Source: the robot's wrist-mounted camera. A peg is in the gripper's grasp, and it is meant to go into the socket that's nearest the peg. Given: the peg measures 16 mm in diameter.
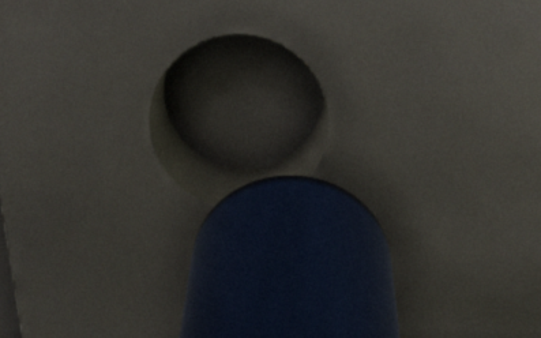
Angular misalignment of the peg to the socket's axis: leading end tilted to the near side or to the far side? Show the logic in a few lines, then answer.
Leading end at (291, 262)
10 mm back along its center line: (289, 335)
If it were straight, that would be at (291, 311)
The difference has a component of 25.4 px to the far side
At about 13.23 px/mm, that's 25.4 / 13.23 = 1.9 mm
Its tail end leans asin(1.9 / 10) = 11° that way, so its leading end points to the near side
Answer: Near side

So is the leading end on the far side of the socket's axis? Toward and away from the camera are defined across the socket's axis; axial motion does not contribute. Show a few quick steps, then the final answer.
Leading end at (291, 262), socket at (238, 122)
Gap along the axis ≈ 19.4 mm
Pushed straight in, it lands at (291, 189)
Its miss has a component of 62.6 px to the far side
Scale that way ≈ 10.34 px/mm
Offset = 62.6 / 10.34 = 6.1 mm
Answer: Yes
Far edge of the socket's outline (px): (232, 209)
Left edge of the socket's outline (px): (149, 115)
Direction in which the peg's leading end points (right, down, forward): [0.03, -0.28, 0.96]
